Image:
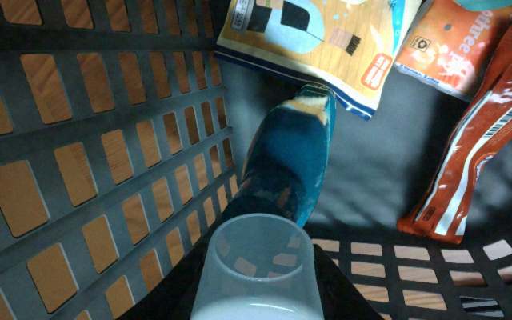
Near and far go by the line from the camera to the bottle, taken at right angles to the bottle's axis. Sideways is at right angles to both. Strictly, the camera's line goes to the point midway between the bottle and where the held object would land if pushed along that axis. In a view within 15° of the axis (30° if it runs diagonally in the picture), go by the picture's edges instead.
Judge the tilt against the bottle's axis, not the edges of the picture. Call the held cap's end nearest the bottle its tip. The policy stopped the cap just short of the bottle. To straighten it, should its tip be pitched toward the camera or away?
Its tip should be pitched away from the camera.
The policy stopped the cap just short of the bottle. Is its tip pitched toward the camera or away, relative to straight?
Its tip is pitched toward the camera.
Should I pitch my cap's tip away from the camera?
Yes.
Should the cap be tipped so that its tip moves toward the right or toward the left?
Its tip should move toward the right.
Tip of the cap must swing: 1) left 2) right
2
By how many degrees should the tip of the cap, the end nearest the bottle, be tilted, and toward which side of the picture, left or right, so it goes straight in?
17° to the right
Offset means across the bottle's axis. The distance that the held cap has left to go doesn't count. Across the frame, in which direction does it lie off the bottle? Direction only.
right
